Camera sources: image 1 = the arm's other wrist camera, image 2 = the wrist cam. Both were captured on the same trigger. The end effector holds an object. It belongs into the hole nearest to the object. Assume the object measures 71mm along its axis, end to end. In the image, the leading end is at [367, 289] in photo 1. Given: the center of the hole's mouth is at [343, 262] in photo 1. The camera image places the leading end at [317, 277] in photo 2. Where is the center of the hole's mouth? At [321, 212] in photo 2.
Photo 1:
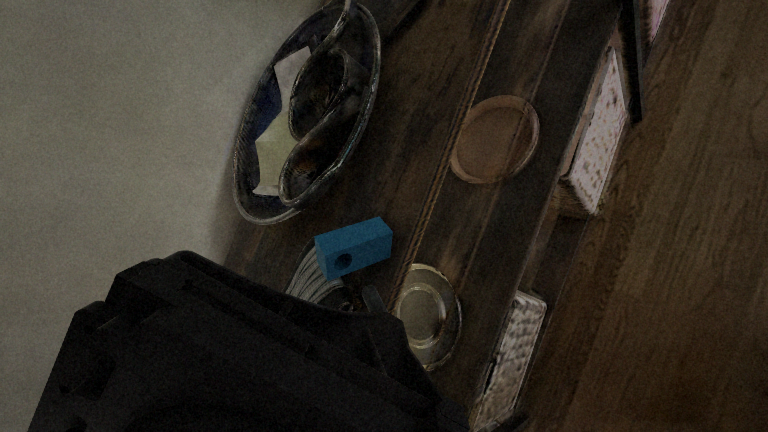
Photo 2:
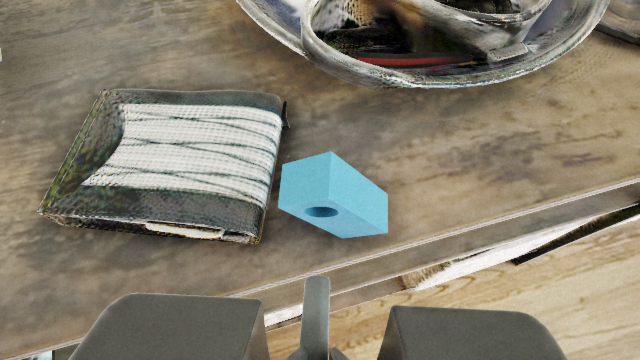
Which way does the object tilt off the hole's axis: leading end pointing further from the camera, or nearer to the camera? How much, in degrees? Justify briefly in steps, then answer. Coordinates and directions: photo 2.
If it were straight, the object would be seen about 80° from end-on
It's seen about 71° from end-on
Its tail end leans 80 - 71 = 9° nearer to the camera, so its leading end points further from the camera
Answer: further, 9 degrees

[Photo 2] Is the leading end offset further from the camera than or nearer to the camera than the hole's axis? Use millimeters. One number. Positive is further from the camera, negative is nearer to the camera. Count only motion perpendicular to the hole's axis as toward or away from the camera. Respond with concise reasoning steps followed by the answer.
Photo 2: leading end at [317, 277], hole at [321, 212]
Photo 1: leading end at [367, 289], hole at [343, 262]
Let g be the gap along the axis, d the offset away from photo 2's camera, and s the offset to the right in photo 2
s ≈ 0.4 mm
In photo 2 it looks 28.9 mm out along the axis: 0.95 g + 0.33 d = 28.9
In photo 1 it looks 4.1 mm across the axis (right is positive): 0.56 d + 0.83 s = 4.1
Solving: g = 28.1 mm, d = 6.7 mm
Answer: 6.7

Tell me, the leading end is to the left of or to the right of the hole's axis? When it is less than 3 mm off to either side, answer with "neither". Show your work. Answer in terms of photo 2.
Leading end at [317, 277], hole at [321, 212]
Gap along the axis ≈ 28.2 mm
Pushed straight in, it lands at [321, 216]
Its miss has a component of 0.8 px to the right
Scale that way ≈ 2.16 px/mm
Offset = 0.8 / 2.16 = 0.4 mm
Answer: neither

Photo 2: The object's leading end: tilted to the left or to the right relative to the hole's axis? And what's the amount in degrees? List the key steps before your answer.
Leading end at [317, 277]
30 mm back along its center line: [313, 350]
If it were straight, that would be at [313, 351]
The difference has a component of 0.3 px to the right
At about 2.47 px/mm, that's 0.3 / 2.47 = 0.1 mm
Its tail end leans asin(0.1 / 30) = 0° that way
Answer: 0 degrees
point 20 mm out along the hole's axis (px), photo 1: [355, 281]
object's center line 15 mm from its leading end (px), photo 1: [375, 306]
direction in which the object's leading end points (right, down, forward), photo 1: [-0.39, -0.50, 0.78]
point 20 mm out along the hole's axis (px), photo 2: [318, 255]
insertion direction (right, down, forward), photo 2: [0.06, -0.91, 0.40]
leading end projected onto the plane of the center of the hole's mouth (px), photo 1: [350, 262]
